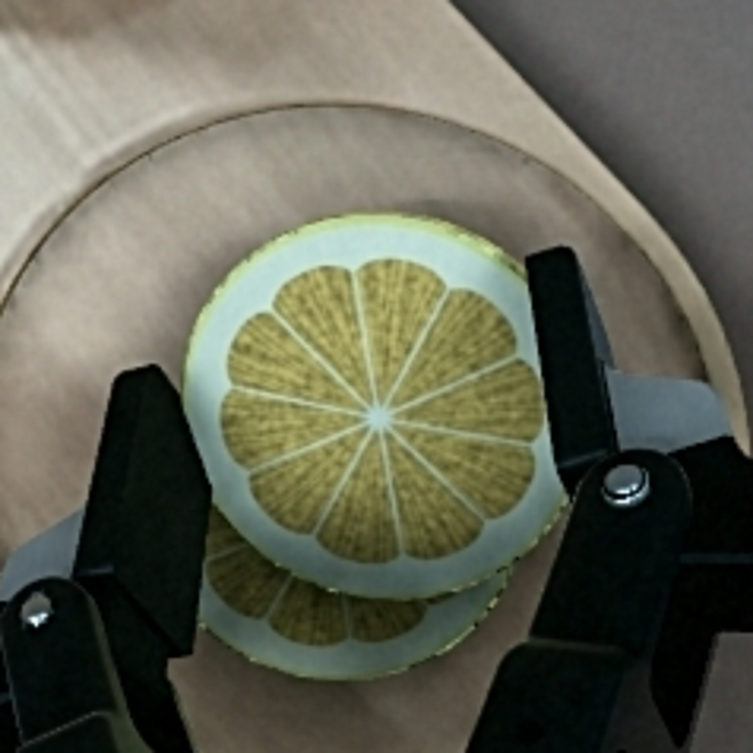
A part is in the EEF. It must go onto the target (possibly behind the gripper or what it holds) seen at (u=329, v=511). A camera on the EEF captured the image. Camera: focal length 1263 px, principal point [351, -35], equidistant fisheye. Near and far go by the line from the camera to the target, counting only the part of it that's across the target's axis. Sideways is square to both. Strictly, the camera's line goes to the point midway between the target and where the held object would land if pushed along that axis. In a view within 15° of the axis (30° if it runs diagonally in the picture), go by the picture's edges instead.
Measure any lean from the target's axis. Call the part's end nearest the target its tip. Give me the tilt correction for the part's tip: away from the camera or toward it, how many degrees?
Away from the camera, 7°

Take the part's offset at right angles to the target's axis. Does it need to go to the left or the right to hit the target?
left

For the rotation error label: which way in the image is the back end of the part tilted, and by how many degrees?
Left, 3°

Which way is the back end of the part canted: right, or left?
It's canted left.

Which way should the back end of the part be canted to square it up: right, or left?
It should be canted right.

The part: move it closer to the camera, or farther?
Farther
